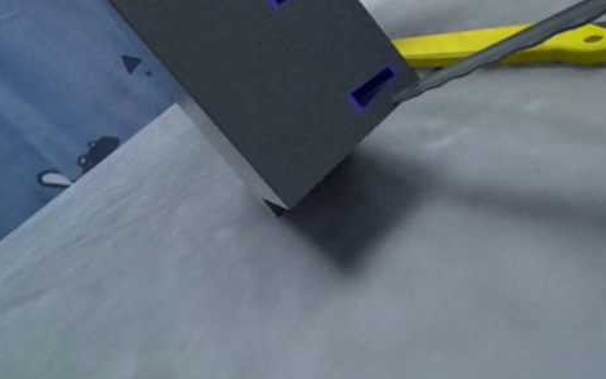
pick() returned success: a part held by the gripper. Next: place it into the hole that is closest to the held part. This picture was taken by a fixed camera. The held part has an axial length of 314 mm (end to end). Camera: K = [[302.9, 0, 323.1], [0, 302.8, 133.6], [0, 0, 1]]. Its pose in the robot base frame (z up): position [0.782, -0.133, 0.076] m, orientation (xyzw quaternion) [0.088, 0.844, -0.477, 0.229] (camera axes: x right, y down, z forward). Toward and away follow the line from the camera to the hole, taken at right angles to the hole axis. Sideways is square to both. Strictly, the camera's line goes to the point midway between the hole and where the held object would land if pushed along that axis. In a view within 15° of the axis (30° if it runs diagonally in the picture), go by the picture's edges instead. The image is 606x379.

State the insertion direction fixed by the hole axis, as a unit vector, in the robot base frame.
[0.61, -0.69, -0.38]
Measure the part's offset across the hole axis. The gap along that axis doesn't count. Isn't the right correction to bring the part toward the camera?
Yes
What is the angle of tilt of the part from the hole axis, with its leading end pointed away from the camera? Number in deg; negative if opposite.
-11.7
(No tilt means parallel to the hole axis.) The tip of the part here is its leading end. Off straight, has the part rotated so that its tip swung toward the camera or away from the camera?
Toward the camera
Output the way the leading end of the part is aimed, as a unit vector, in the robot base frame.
[0.76, -0.57, -0.31]
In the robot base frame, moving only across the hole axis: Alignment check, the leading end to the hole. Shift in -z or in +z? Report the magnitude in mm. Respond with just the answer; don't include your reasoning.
5 mm +z
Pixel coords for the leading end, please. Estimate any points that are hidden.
(394, 97)
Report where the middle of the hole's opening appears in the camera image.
(375, 86)
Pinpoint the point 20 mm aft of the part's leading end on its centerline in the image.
(457, 68)
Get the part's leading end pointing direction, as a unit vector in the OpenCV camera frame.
[-0.48, 0.21, 0.85]
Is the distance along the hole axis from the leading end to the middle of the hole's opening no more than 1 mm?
Yes
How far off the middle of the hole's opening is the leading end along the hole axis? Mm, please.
1 mm
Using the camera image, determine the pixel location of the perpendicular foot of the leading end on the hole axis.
(376, 86)
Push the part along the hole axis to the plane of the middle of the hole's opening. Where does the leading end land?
(393, 98)
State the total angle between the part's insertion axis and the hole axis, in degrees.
11.8
